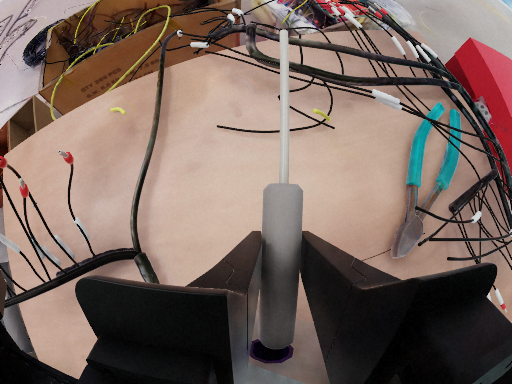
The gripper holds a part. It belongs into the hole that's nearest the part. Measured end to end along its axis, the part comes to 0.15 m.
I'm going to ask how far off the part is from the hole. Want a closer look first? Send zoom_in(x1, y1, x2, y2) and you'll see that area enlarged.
zoom_in(170, 204, 350, 384)
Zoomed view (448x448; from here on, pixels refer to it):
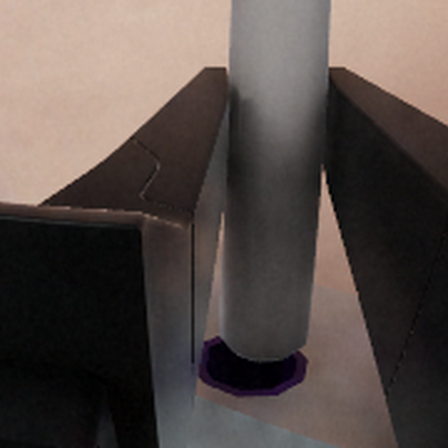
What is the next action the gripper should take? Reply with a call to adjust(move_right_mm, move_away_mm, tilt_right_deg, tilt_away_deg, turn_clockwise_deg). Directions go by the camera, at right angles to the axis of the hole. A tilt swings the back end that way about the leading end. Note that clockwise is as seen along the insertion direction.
adjust(-2.1, -2.2, 2, -1, 0)
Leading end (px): (263, 343)
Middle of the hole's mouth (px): (249, 362)
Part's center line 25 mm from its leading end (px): (271, 228)
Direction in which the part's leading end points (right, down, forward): [-0.03, 1.00, -0.02]
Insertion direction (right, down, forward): [-0.06, 1.00, -0.01]
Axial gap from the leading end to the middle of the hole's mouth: 3 mm
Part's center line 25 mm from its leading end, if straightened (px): (275, 229)
